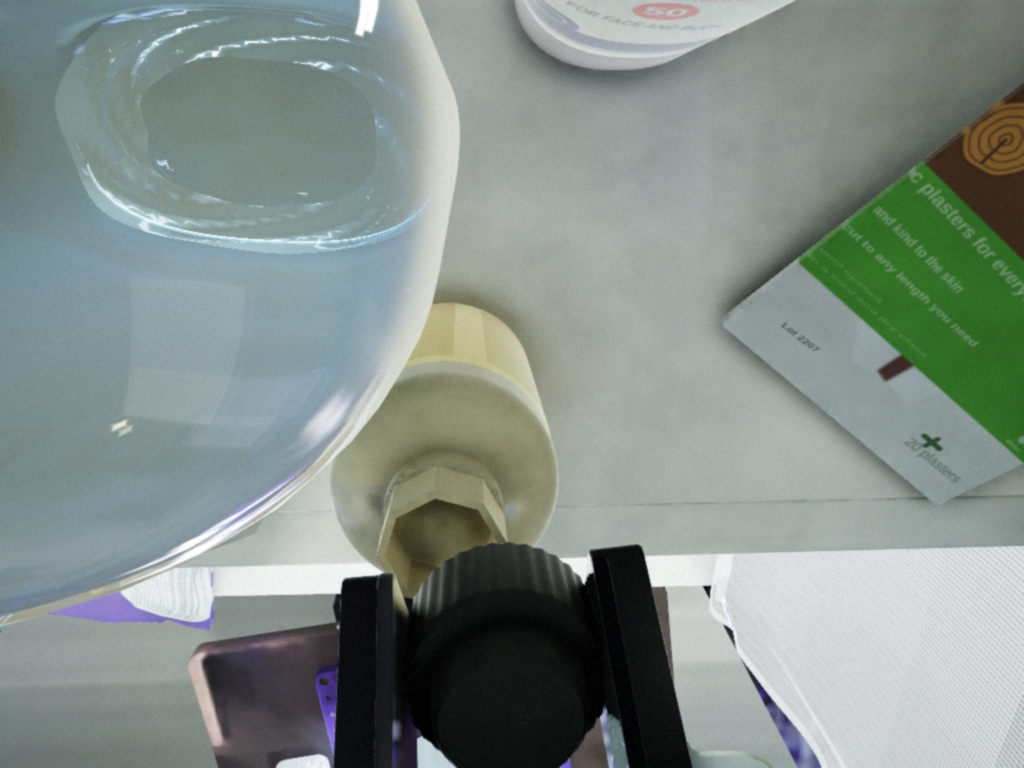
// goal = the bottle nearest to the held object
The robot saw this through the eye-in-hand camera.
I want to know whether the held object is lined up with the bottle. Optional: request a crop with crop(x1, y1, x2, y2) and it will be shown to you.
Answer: crop(350, 408, 710, 768)
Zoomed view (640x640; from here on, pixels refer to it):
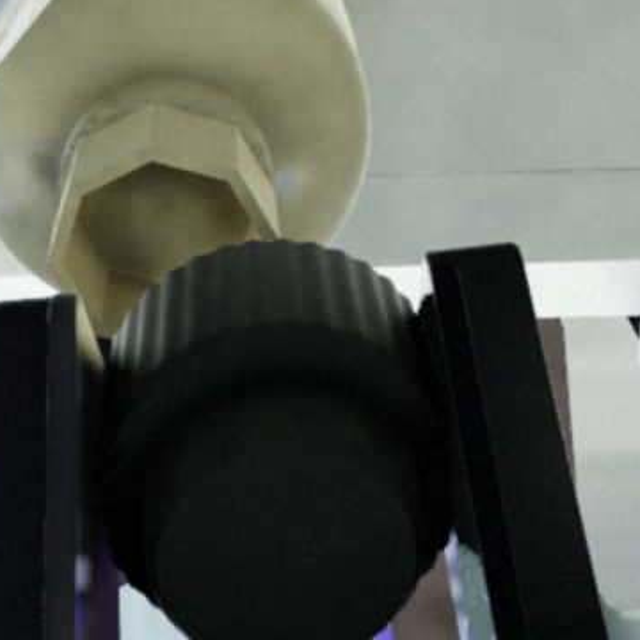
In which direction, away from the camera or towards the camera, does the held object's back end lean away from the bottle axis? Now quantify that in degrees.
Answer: towards, 2°
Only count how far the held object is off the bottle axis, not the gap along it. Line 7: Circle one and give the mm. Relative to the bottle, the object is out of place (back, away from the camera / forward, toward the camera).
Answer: Back, away from the camera, 0.8 mm
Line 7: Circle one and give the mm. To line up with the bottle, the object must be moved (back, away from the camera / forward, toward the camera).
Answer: Forward, toward the camera, 0.8 mm
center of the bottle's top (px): (162, 253)
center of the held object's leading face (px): (270, 388)
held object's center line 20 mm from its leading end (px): (285, 556)
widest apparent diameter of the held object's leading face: 336 px
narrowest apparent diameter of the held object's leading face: 294 px
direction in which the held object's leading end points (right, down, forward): [-0.06, -0.26, 0.96]
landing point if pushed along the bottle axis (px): (260, 258)
